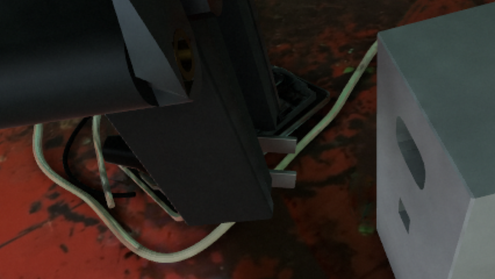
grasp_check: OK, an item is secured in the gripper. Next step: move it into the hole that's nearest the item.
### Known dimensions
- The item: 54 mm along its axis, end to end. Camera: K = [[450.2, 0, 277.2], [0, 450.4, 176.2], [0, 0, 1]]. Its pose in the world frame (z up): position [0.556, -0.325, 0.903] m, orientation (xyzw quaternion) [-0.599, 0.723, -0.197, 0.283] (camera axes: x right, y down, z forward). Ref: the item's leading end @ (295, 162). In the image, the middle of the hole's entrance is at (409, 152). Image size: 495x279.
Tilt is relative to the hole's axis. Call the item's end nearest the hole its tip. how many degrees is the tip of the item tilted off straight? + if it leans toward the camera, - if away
-3°
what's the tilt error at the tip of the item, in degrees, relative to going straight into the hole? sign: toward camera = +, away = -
-3°
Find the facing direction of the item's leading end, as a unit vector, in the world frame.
[-0.16, -0.96, -0.24]
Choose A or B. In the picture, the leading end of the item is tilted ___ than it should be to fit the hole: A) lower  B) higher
A
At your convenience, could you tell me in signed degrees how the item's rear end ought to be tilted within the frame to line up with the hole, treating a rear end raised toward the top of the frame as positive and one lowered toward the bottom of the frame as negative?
-18°
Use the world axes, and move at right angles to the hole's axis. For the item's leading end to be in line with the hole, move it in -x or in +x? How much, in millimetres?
-x, 2.4 mm
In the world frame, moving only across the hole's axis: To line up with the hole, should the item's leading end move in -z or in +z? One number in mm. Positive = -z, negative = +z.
5.4
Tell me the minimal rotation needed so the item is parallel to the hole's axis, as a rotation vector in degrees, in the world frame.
[-14, -1, 12]
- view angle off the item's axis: 86°
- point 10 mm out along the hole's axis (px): (376, 160)
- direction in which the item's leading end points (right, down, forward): [1.00, 0.07, 0.02]
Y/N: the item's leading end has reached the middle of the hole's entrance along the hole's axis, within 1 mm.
no
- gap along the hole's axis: 32.9 mm
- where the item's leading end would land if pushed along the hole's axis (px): (407, 133)
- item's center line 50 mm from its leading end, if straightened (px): (128, 205)
